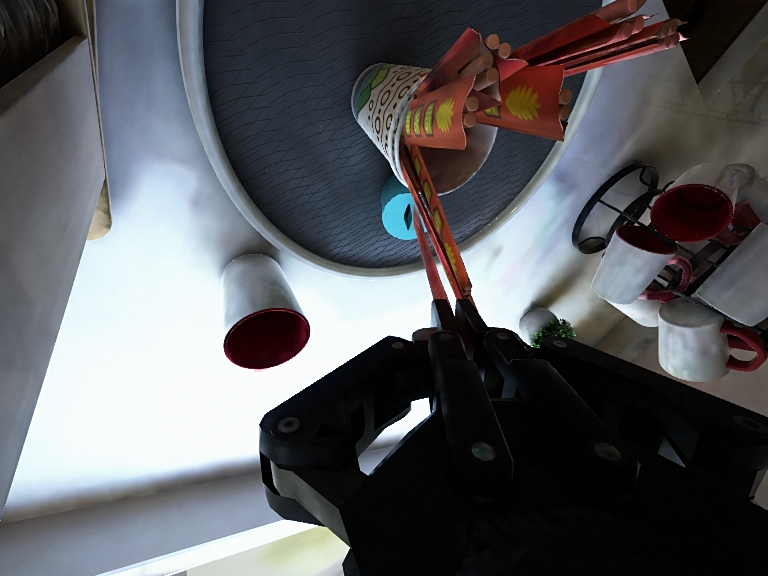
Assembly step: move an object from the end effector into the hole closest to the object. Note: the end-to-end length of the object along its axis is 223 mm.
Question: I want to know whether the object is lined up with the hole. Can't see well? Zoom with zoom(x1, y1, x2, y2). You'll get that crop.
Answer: zoom(360, 170, 460, 270)
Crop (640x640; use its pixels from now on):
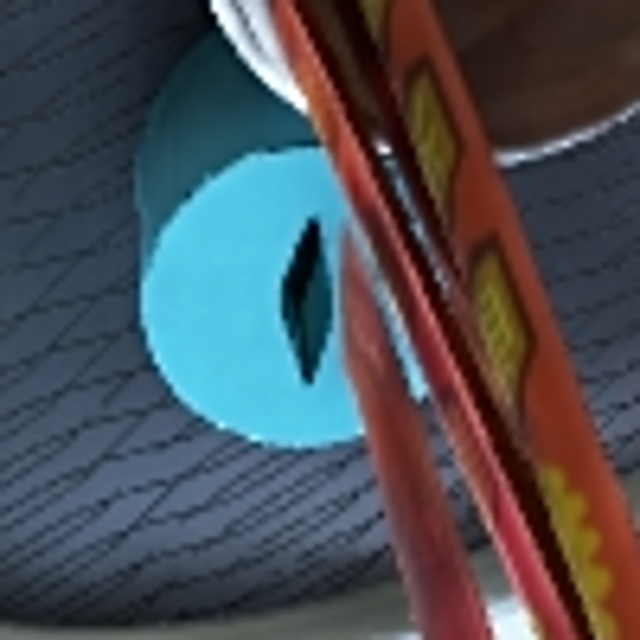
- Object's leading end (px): [341, 292]
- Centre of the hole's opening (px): [306, 303]
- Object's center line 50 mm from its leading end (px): [373, 396]
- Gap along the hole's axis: 4.6 mm
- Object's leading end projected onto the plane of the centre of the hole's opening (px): [339, 280]
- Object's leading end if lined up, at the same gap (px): [308, 315]
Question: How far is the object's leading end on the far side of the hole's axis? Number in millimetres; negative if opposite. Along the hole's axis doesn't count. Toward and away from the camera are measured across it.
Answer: -3.0
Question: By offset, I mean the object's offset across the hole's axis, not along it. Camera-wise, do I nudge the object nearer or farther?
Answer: farther
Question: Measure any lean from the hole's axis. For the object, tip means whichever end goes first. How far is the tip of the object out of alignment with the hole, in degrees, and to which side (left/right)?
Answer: 2 degrees, left
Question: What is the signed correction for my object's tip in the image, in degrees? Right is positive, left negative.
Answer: 2°
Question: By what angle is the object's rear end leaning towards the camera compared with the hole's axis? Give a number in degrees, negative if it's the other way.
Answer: 9
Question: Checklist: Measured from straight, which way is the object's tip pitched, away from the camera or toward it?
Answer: The tip is pitched 9° away from the camera.
